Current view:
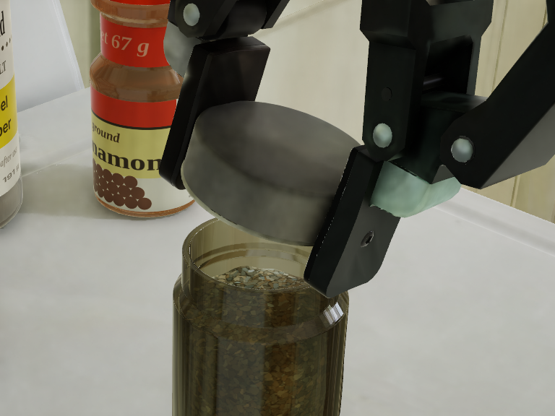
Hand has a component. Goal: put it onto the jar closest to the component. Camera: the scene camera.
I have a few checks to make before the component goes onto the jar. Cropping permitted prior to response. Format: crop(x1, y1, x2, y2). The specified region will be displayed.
crop(110, 90, 420, 400)
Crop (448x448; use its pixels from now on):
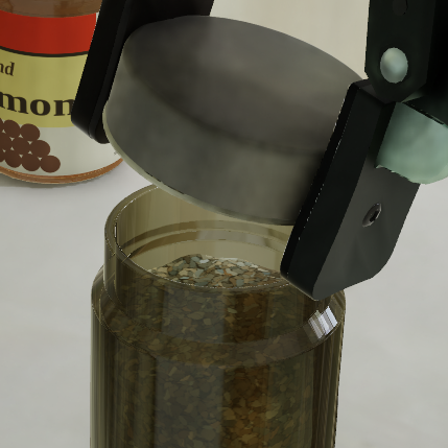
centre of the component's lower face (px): [234, 149]
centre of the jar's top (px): [221, 229]
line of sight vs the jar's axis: 60°
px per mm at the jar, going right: 6.0
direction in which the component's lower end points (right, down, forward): [-0.28, 0.84, 0.47]

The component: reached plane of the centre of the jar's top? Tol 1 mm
no
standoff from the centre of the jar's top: 13 mm
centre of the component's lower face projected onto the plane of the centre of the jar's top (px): [231, 217]
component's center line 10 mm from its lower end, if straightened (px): [237, 95]

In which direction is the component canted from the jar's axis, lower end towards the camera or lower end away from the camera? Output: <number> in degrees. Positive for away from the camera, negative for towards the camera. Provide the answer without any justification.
1

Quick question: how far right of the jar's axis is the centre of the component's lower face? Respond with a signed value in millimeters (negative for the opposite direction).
2

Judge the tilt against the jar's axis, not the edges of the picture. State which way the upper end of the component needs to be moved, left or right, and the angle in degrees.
Left, 13 degrees

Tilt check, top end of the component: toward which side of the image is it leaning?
Right

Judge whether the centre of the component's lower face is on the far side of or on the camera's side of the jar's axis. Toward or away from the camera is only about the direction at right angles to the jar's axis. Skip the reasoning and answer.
far side

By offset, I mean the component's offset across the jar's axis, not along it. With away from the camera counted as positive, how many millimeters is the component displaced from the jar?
4 mm
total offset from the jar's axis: 5 mm
